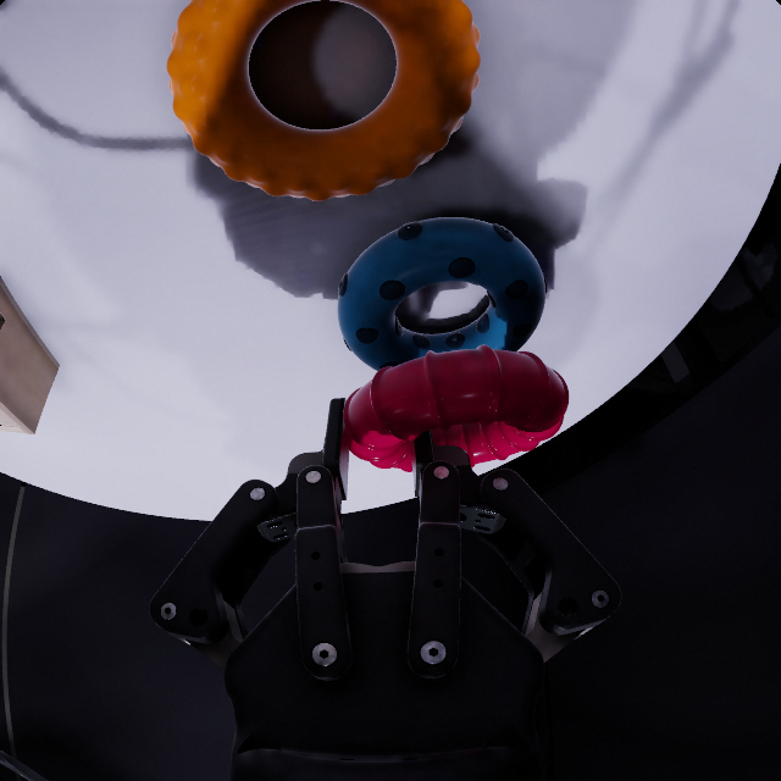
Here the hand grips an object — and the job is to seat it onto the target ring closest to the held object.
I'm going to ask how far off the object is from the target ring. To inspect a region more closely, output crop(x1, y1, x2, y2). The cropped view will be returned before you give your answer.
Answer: crop(310, 190, 610, 490)
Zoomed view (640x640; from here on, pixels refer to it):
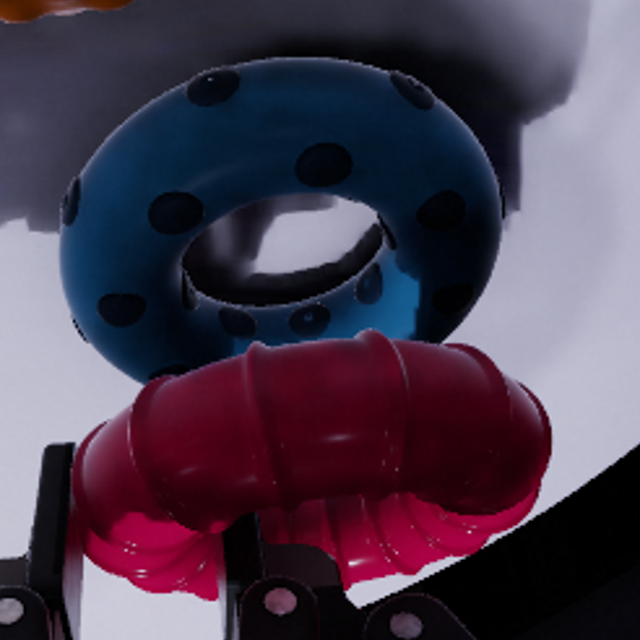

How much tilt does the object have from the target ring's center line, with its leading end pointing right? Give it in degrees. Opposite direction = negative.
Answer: 2.1

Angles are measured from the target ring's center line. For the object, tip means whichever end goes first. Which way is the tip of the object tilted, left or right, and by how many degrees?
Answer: Right, 2.1 degrees

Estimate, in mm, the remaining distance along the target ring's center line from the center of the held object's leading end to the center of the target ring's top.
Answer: 19.6 mm

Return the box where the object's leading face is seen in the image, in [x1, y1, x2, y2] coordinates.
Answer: [106, 323, 493, 494]

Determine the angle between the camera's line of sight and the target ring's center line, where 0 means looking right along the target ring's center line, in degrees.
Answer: 50.5

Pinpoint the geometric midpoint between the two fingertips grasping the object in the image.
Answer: (145,470)

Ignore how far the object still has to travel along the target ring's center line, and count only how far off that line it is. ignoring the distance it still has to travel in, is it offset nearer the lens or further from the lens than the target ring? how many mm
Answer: further from the lens, 14.0 mm

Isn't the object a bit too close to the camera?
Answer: No

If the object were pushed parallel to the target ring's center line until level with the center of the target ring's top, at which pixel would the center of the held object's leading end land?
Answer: (286,350)

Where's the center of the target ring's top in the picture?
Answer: (297,306)

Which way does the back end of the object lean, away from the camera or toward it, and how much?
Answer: Away from the camera, 7.9 degrees.

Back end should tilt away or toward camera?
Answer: toward

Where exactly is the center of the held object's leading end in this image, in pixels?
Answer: (302,427)

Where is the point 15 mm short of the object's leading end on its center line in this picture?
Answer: (313,497)

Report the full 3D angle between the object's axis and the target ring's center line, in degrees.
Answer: 8.1
